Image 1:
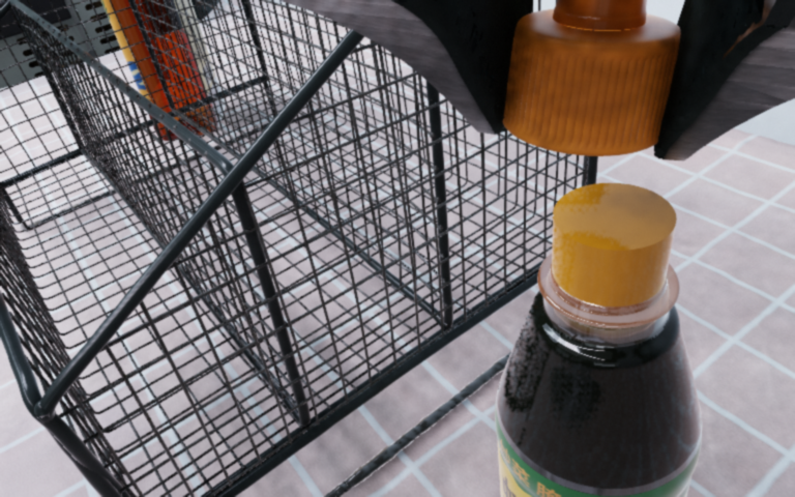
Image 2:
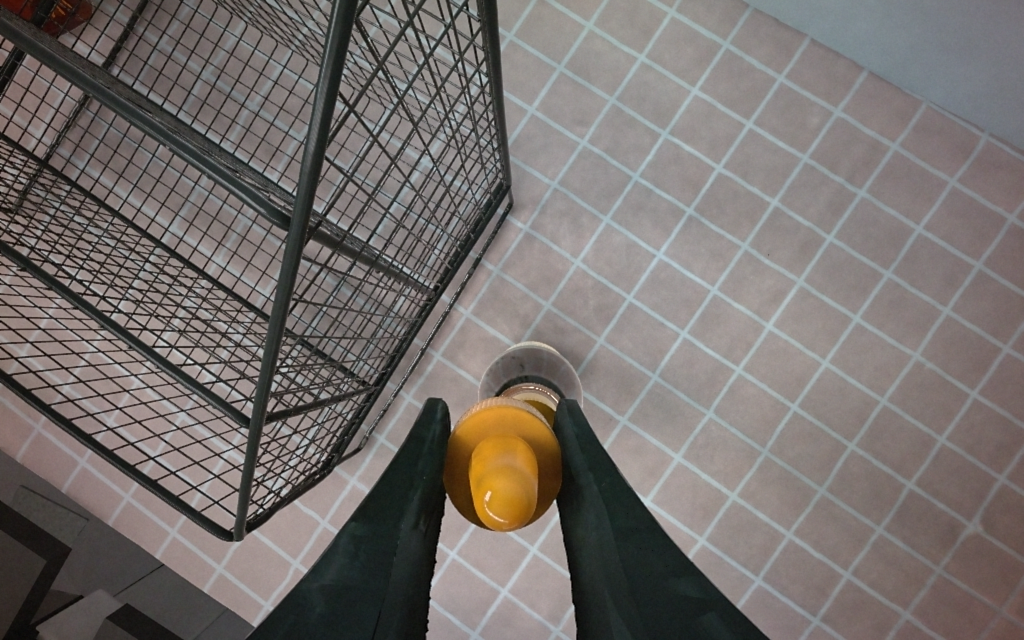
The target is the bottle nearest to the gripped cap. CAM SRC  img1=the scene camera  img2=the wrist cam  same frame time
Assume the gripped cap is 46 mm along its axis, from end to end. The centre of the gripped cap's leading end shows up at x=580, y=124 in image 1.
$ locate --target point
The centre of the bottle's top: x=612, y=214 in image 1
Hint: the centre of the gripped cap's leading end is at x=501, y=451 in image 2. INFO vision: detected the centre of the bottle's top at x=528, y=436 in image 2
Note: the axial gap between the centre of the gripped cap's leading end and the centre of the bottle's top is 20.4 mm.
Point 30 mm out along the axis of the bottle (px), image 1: x=625, y=83
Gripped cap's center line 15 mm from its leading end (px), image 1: x=592, y=49
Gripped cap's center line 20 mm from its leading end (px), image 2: x=502, y=468
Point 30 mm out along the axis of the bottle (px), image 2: x=527, y=469
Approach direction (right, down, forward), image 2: [0.06, 0.02, 1.00]
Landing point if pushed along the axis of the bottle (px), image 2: x=506, y=432
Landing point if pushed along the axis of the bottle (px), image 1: x=576, y=207

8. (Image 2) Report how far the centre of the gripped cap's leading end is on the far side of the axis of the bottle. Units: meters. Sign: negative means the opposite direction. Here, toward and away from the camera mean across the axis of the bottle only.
-0.0003

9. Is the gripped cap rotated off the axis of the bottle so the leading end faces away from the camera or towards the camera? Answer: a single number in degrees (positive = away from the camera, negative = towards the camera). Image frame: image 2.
7

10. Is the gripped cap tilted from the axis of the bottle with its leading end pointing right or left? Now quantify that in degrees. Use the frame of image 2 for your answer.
4° left

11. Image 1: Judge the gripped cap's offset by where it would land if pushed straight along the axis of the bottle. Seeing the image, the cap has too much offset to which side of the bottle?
The left

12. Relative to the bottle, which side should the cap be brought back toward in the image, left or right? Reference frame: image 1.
Right
